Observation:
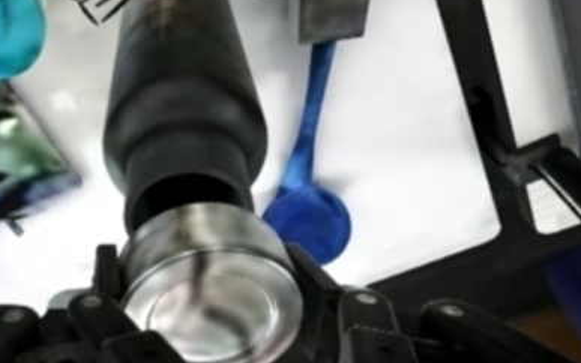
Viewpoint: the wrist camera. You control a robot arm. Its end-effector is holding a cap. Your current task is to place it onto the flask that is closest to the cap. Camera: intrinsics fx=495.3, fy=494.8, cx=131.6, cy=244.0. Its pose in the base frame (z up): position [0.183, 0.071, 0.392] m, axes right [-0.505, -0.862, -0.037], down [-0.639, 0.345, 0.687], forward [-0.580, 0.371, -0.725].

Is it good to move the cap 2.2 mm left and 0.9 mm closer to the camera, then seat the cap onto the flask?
No. Tilt the cap's back end 6° left and 7° farther from the camera, pivoting on its leading end. Then make that move, and push it straight on.
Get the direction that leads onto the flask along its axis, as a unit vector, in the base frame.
[0.00, 0.00, -1.00]
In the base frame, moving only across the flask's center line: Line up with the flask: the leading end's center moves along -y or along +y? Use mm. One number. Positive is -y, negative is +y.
-1.7
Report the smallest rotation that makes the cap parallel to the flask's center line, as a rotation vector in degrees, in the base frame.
[-8, -5, 0]
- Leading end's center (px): (199, 274)
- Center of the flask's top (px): (188, 220)
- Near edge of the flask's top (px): (184, 165)
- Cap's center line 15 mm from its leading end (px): (206, 305)
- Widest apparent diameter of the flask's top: 132 px
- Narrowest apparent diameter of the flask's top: 99 px
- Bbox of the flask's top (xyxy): [123, 166, 255, 265]
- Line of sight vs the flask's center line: 41°
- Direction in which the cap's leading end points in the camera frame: [-0.05, -0.58, 0.81]
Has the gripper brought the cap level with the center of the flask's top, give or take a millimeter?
No
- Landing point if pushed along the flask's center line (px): (194, 221)
